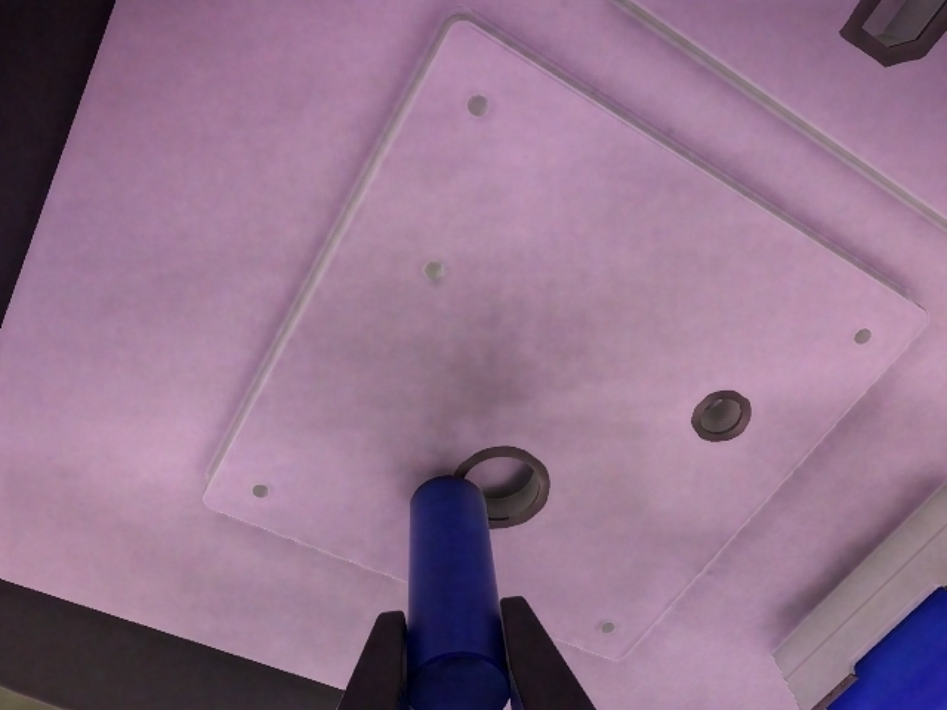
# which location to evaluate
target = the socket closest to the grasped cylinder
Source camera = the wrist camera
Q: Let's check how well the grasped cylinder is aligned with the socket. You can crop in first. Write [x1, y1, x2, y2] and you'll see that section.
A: [280, 330, 660, 710]
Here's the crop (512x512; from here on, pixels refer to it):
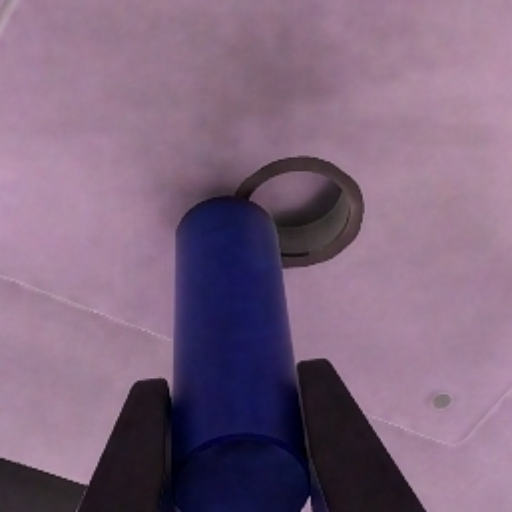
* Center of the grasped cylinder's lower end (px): (226, 237)
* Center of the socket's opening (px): (296, 215)
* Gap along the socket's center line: 3 mm
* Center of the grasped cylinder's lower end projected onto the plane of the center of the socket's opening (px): (225, 226)
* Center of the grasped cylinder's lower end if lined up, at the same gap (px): (298, 226)
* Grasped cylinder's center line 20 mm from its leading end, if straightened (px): (232, 328)
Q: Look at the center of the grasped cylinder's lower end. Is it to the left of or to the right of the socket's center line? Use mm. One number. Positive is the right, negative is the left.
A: -12
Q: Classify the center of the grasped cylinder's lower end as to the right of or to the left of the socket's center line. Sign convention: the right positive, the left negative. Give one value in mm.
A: -12
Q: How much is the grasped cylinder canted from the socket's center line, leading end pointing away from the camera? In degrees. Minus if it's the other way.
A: 4
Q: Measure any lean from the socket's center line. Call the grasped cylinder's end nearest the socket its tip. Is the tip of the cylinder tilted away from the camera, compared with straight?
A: Yes
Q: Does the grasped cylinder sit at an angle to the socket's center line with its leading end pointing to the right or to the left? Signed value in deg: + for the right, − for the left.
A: 0
